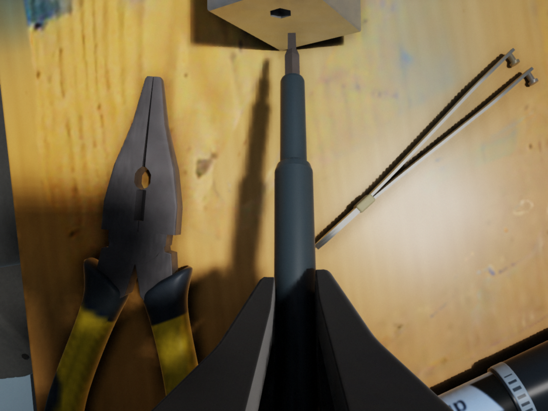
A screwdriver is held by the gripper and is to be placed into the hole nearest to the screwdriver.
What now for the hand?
Tilt the screwdriver's rear end 21° away from the camera, pivoting on its leading end. Move the screwdriver 3.3 mm left and 2.7 mm towards the camera. Then push it straight in.
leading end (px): (291, 33)
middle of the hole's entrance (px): (280, 13)
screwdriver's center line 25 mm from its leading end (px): (292, 101)
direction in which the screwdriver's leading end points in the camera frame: [0.00, -0.92, 0.38]
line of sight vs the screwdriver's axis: 48°
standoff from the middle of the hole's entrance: 5.2 mm
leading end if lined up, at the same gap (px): (280, 30)
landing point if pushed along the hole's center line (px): (291, 16)
